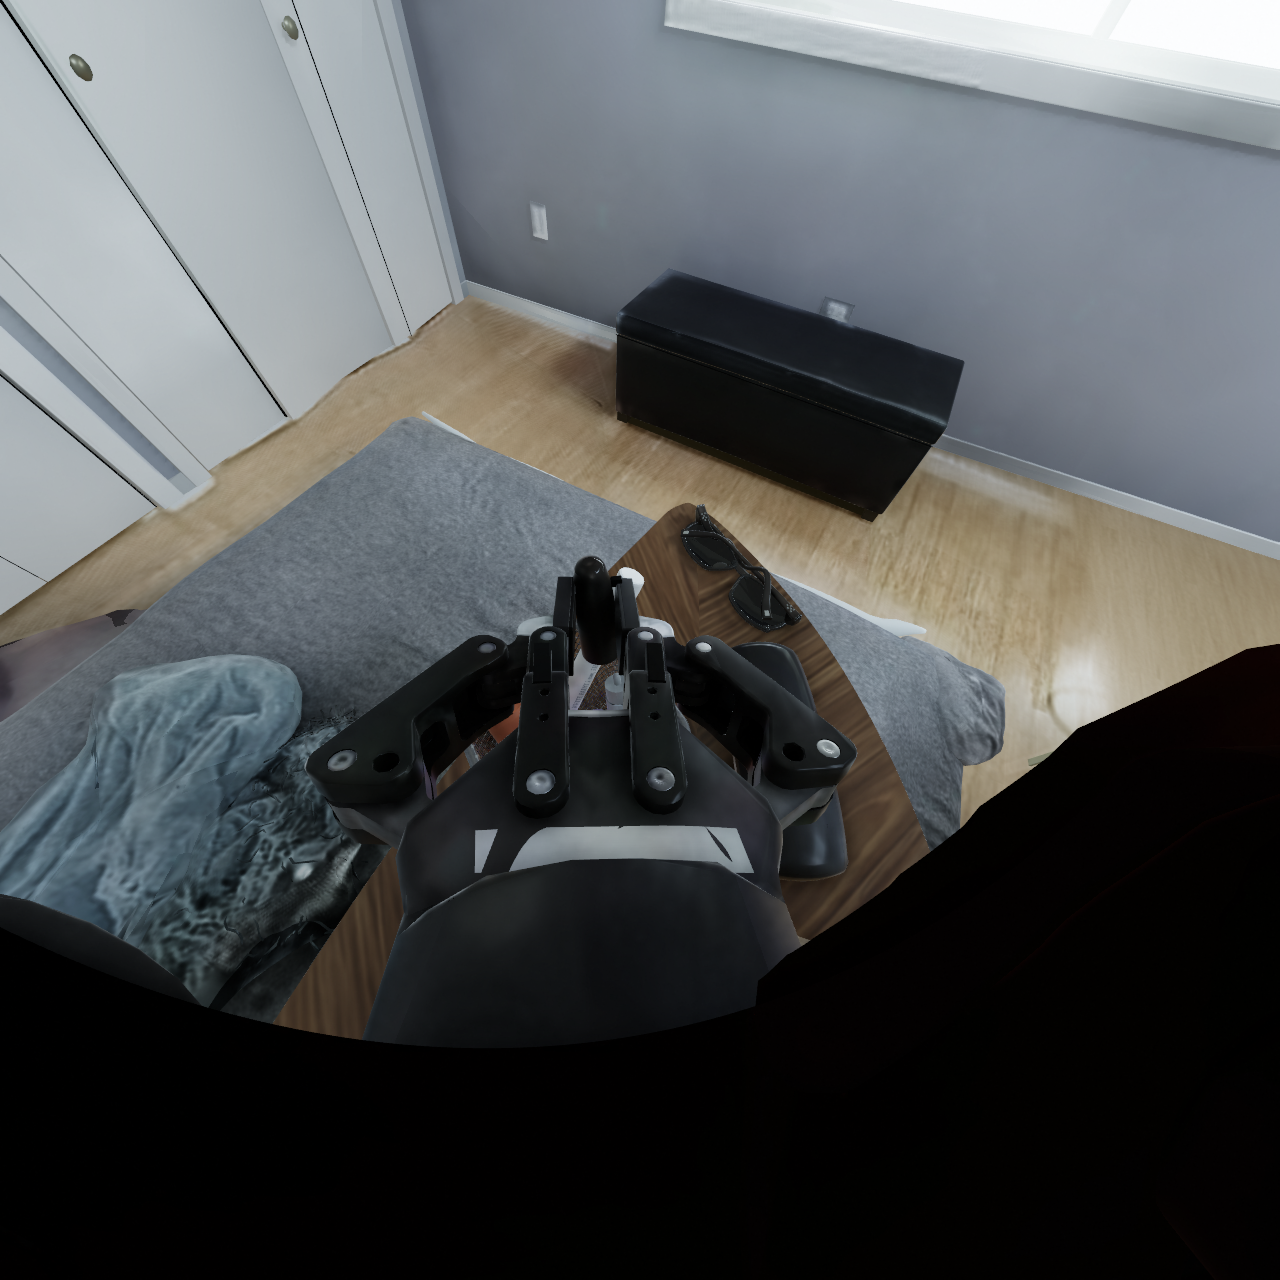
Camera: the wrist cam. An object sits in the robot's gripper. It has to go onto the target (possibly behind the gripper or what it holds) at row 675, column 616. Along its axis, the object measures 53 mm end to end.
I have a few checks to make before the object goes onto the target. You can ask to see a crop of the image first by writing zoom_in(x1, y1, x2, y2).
zoom_in(560, 610, 660, 710)
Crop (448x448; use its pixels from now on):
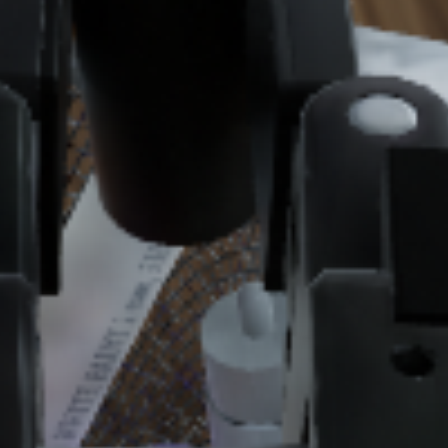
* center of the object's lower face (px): (185, 178)
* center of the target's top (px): (252, 291)
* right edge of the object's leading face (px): (273, 168)
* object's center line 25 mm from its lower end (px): (162, 11)
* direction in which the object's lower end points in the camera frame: [0.02, 0.66, 0.75]
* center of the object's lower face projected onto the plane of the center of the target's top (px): (202, 310)

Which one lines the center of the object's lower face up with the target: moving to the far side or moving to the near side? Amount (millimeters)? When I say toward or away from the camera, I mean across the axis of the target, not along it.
far side, 2 mm

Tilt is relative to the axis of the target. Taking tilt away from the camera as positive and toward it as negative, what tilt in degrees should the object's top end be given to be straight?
-11.2°

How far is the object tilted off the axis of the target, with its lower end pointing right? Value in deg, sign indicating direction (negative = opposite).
0.6

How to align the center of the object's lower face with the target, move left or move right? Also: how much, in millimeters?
right, 6 mm

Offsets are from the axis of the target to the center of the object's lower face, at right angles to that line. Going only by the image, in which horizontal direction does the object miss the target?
Leftward
